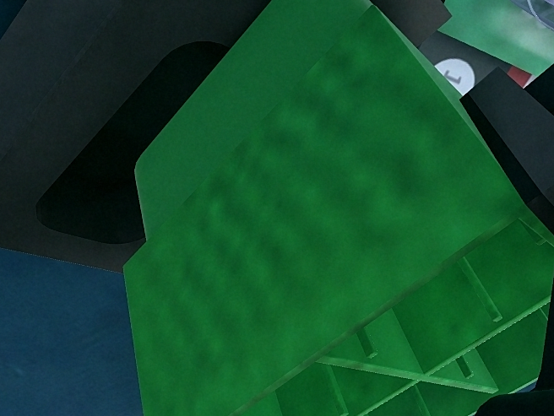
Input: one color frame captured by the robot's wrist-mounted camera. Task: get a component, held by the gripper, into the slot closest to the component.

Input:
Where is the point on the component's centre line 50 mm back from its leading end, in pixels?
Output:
(344, 318)
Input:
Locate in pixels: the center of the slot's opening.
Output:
(156, 160)
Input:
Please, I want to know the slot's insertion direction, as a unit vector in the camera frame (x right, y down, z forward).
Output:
[-0.31, -0.81, 0.50]
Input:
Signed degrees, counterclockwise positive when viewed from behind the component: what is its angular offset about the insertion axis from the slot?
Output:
+2
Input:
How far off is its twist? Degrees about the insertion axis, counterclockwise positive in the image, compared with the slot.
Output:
+2
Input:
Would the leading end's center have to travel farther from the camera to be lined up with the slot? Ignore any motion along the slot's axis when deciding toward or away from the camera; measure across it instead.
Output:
yes
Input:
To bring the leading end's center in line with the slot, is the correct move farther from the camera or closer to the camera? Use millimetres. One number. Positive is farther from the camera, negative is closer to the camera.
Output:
8.2
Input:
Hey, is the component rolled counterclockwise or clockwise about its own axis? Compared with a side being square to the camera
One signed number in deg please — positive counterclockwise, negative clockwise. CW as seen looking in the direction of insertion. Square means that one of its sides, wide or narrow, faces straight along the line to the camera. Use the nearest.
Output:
29
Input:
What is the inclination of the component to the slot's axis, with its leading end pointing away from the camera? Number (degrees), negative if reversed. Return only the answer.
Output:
5
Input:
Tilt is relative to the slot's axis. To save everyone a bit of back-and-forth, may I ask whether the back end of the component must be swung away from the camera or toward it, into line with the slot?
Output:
Away
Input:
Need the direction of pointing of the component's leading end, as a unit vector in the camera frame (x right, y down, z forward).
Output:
[-0.29, -0.76, 0.58]
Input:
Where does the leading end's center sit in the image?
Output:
(258, 111)
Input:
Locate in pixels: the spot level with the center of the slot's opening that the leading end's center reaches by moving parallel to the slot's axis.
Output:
(254, 102)
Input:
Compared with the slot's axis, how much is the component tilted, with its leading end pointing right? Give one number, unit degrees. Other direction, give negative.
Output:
0
